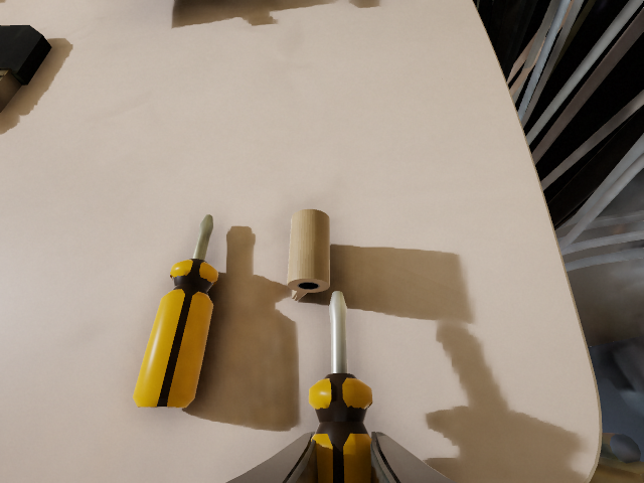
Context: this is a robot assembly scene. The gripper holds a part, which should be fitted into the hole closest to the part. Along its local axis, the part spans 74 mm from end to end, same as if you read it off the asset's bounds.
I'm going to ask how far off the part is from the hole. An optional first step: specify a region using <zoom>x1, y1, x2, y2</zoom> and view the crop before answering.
<zoom>250, 260, 390, 400</zoom>
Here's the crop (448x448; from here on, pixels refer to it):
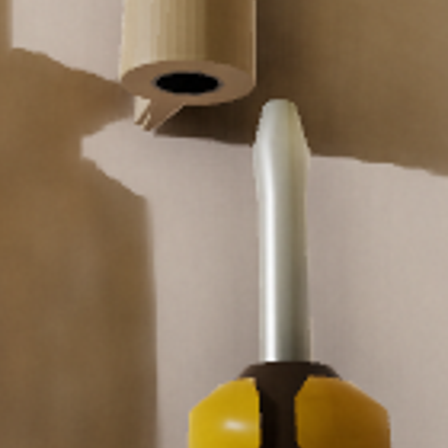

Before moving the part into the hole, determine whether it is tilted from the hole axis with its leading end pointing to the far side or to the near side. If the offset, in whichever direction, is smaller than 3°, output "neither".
Far side

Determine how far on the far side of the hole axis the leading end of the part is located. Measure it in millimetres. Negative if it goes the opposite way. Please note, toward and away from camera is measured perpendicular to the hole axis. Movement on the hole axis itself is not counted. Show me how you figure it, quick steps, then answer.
Leading end at [279, 106], hole at [187, 83]
Gap along the axis ≈ 2.6 mm
Pushed straight in, it lands at [279, 81]
Its miss has a component of 2.7 px to the near side
Scale that way ≈ 3.3 px/mm
Offset = 2.7 / 3.3 = 0.8 mm
So: -0.8

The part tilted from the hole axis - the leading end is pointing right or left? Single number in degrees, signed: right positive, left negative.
0

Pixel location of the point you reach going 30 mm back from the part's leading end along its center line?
[290, 439]

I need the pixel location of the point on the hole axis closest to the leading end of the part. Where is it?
[186, 108]
